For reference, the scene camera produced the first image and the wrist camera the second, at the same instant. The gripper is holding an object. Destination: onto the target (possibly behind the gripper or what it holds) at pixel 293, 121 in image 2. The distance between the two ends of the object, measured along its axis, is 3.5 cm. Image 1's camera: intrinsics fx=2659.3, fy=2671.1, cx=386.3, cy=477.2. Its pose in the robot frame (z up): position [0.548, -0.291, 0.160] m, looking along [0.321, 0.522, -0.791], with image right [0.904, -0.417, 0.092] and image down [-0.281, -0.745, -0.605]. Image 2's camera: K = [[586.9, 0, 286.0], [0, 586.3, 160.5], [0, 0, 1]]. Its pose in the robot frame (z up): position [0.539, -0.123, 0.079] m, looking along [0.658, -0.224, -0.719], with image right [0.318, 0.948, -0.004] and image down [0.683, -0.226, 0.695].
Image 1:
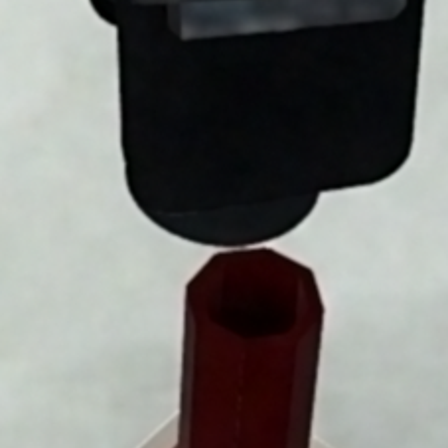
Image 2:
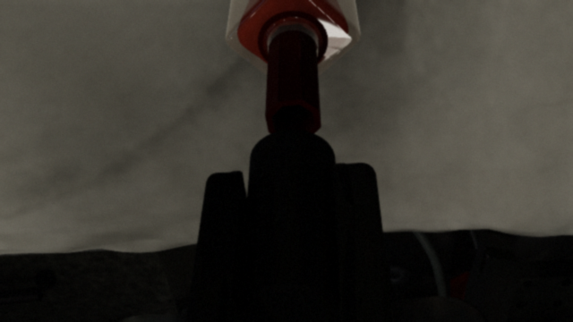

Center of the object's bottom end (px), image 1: (223, 176)
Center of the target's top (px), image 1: (255, 297)
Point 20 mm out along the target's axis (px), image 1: (267, 140)
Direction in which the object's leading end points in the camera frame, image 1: [-0.11, 0.60, 0.79]
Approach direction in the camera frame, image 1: [-0.09, 0.61, 0.79]
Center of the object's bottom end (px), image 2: (292, 160)
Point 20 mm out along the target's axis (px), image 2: (293, 187)
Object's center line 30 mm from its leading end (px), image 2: (292, 290)
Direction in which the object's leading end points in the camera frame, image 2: [0.01, -0.70, 0.71]
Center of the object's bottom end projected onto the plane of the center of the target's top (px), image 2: (292, 109)
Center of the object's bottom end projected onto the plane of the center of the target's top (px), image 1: (215, 300)
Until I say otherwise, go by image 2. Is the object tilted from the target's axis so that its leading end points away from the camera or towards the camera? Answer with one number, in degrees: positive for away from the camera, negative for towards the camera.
-0.8
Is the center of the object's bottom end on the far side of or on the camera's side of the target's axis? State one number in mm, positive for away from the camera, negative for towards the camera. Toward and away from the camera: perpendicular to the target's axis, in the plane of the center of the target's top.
-3.6
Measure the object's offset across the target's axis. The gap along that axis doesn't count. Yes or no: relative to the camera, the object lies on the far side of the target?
No
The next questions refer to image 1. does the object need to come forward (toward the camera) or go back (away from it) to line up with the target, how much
back, 0.7 mm
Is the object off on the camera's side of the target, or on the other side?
the camera's side
